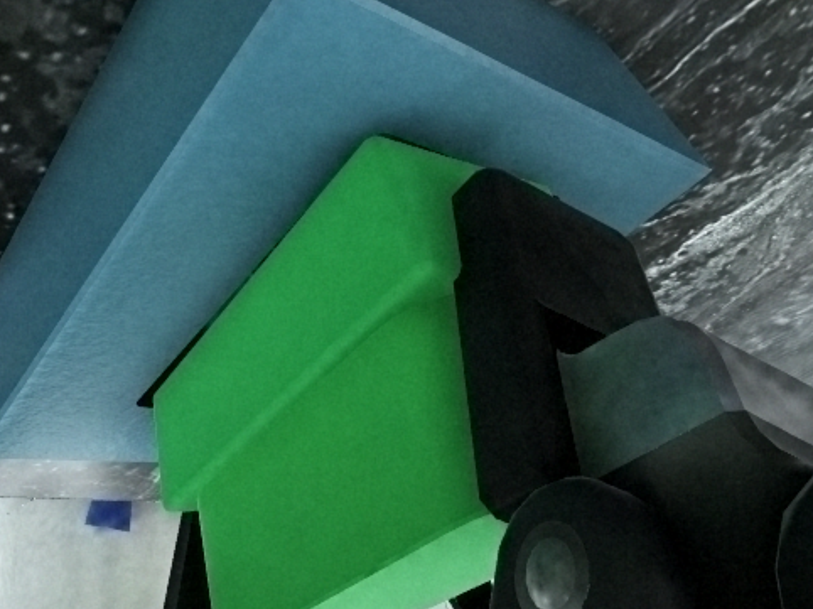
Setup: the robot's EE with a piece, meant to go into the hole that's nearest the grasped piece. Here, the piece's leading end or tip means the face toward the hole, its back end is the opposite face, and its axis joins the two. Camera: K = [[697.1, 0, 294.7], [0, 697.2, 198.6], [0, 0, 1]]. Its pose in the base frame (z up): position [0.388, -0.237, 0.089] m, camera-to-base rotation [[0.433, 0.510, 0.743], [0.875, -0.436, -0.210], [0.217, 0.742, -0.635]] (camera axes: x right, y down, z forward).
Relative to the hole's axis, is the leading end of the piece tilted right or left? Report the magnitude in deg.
0.2 degrees left
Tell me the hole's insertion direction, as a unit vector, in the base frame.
[0.00, 0.00, -1.00]
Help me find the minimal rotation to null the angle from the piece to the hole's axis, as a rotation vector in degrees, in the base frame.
[0, -1, 0]
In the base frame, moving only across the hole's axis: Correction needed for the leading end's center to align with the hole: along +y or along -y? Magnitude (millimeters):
1.4 mm -y
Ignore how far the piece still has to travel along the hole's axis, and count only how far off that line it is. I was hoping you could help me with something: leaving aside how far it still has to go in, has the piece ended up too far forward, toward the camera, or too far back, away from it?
forward
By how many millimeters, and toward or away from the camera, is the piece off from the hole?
3.8 mm toward the camera.
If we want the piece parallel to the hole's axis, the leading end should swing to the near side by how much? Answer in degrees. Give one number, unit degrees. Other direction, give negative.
-1.2
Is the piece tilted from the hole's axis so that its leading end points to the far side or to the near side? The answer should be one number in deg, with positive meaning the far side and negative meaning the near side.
-1.2
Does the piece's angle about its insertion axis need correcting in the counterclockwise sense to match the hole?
No.
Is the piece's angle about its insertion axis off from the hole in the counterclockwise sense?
Yes.
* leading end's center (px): (330, 302)
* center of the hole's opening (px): (330, 311)
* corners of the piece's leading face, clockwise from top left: (370, 131), (551, 186), (307, 403), (149, 398)
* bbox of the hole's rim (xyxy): [132, 129, 564, 418]
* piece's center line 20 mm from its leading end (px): (369, 431)
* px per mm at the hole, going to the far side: 3.3
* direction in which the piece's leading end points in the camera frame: [-0.22, -0.75, 0.62]
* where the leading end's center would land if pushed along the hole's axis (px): (329, 298)
